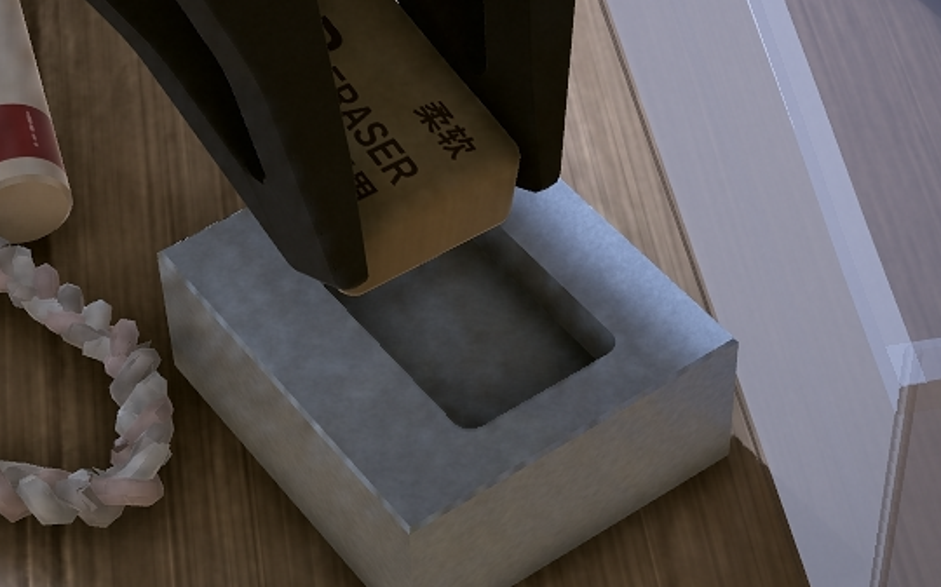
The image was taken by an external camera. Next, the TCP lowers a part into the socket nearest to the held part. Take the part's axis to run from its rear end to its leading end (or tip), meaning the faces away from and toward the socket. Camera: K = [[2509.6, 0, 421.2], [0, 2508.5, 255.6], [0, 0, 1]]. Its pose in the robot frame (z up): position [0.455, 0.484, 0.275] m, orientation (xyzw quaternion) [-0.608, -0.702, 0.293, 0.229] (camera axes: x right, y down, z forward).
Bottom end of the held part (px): (345, 153)
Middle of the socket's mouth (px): (456, 299)
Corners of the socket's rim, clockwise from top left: (296, 256), (448, 177), (623, 344), (465, 435)
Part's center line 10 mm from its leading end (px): (349, 102)
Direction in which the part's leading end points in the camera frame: [-0.08, 0.58, 0.81]
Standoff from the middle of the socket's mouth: 36 mm
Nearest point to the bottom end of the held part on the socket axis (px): (449, 104)
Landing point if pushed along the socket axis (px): (360, 348)
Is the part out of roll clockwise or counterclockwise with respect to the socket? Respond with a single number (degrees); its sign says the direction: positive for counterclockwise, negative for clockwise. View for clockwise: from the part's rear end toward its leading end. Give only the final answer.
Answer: -1
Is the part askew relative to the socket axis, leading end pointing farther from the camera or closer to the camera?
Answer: Farther
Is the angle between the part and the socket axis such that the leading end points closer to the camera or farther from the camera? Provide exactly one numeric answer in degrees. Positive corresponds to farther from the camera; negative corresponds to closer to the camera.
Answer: +9
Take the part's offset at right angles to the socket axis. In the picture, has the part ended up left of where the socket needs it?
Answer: Yes
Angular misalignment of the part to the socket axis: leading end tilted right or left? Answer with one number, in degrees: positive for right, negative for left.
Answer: -6
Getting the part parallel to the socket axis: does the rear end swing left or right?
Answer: Left
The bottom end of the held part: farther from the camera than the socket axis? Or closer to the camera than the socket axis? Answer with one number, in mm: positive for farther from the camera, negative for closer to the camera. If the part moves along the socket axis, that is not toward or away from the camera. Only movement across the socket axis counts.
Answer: -8
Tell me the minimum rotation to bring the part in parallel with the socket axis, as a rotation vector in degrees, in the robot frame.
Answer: [8, -7, 0]
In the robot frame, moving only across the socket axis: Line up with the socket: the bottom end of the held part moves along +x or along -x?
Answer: -x
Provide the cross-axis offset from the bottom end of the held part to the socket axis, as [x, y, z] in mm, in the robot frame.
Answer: [-10.3, 11.5, 0.0]
